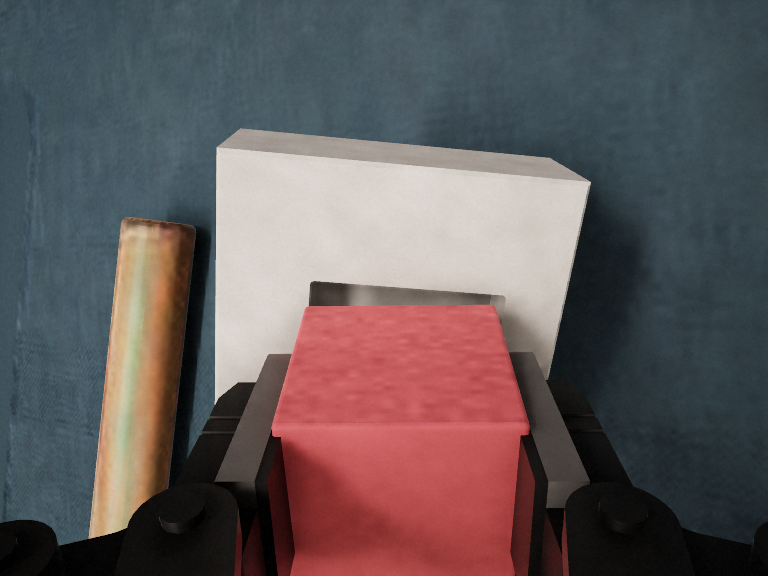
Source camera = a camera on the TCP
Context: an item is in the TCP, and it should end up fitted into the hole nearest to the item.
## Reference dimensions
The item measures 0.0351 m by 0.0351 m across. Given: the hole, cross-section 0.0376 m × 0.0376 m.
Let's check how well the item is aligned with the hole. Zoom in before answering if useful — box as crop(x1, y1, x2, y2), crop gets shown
crop(210, 126, 660, 576)
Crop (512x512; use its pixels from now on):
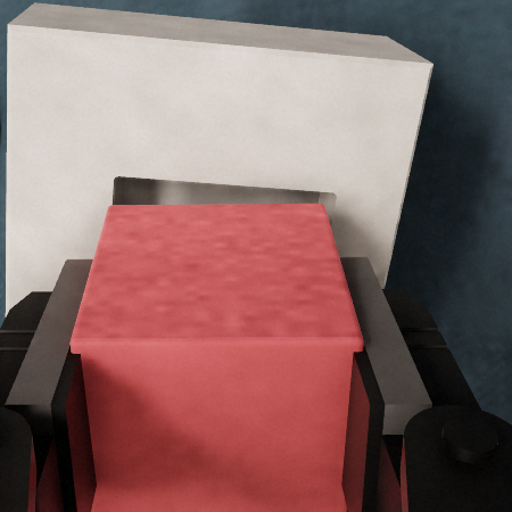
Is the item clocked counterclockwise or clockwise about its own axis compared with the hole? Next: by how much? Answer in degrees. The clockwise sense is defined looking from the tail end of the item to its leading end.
7° counterclockwise
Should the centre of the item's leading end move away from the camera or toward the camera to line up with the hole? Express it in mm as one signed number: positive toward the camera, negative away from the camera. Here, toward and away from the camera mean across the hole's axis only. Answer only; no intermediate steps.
0
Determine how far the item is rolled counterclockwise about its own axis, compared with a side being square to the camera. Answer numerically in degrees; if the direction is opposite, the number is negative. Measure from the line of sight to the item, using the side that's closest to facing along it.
0
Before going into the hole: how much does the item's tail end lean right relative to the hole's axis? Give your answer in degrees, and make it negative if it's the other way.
-5
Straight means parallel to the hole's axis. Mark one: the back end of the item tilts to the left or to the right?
left
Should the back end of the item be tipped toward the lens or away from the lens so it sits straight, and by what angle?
Toward the lens, 5°
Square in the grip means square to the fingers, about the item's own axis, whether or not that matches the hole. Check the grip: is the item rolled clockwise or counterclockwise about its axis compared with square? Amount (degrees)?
0°
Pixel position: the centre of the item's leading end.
(216, 292)
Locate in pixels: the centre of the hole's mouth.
(214, 283)
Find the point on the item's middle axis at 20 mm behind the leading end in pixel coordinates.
(217, 371)
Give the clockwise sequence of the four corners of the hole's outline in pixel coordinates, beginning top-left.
(113, 175), (337, 193), (303, 378), (101, 367)
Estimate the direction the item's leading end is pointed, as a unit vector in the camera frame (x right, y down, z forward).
[0.02, -0.44, 0.90]
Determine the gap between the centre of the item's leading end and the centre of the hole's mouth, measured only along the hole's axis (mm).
3
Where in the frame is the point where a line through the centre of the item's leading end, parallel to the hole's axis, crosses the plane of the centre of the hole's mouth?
(215, 285)
